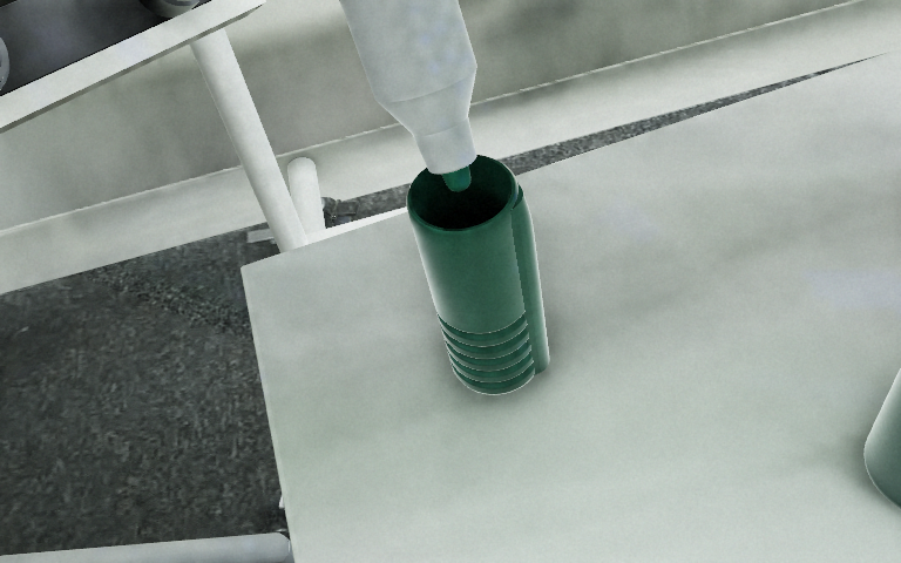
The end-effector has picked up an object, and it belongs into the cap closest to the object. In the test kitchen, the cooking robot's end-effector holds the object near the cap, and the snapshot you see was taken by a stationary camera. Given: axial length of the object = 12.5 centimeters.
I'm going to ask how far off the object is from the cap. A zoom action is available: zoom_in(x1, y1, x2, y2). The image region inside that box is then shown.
zoom_in(350, 0, 650, 300)
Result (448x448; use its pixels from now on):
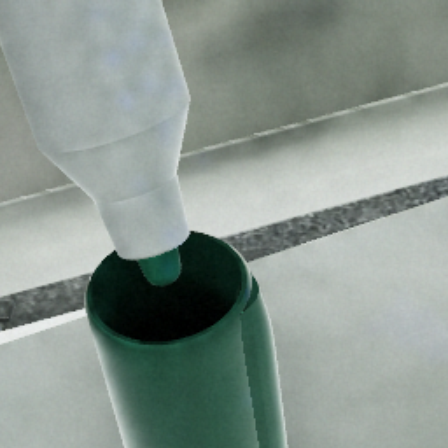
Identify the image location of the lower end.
(166, 283)
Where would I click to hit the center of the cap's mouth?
(166, 286)
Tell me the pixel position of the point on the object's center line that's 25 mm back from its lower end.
(81, 20)
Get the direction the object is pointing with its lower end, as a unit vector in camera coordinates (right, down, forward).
[0.30, 0.85, 0.44]
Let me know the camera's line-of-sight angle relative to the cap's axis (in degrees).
46°
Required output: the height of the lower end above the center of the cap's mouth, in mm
0.6 mm
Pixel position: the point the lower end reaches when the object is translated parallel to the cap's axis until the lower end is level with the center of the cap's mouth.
(167, 287)
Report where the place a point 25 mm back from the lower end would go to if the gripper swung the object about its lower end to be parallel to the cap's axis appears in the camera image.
(125, 56)
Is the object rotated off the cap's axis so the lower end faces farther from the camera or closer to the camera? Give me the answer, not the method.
closer
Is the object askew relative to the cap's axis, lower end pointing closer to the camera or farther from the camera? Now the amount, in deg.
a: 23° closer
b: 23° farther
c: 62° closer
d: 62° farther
a
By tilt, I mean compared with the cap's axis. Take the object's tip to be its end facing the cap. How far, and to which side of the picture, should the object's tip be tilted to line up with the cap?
7° to the left
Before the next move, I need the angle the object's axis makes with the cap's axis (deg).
24°
